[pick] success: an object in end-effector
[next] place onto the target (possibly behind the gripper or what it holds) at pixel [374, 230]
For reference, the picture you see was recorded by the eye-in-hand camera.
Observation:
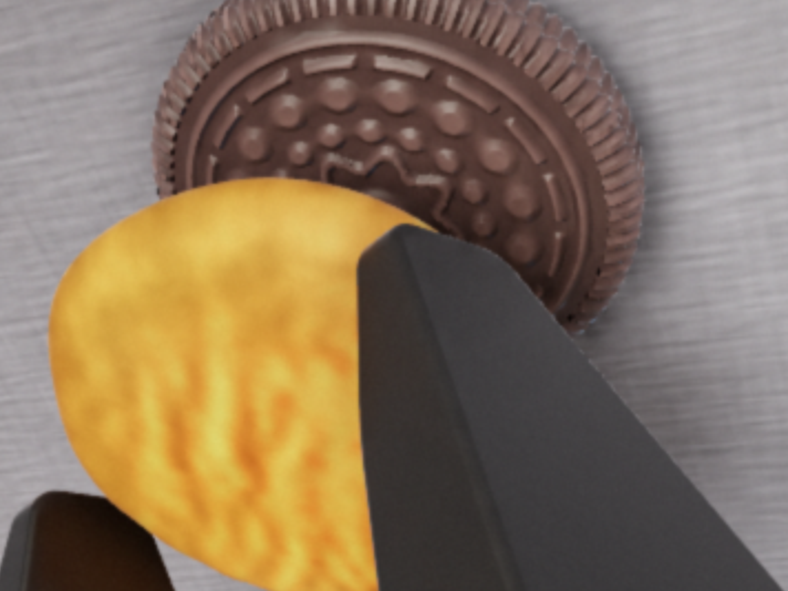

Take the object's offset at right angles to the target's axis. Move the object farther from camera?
No
